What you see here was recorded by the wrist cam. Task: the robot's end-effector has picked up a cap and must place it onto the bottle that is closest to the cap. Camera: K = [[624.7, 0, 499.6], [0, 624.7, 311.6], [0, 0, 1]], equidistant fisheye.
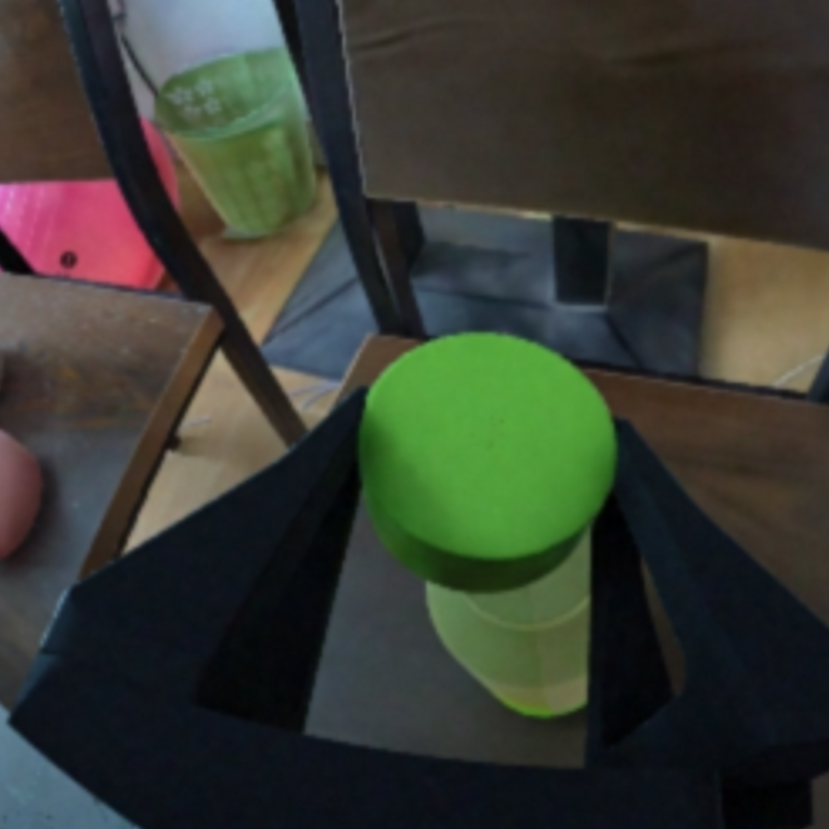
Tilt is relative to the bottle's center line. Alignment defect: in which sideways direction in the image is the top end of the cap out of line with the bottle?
Right
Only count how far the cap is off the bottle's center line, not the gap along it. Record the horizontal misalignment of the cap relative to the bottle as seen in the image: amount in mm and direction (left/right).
7 mm left
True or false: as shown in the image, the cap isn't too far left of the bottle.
False
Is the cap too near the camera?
No
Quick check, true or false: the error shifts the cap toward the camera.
False
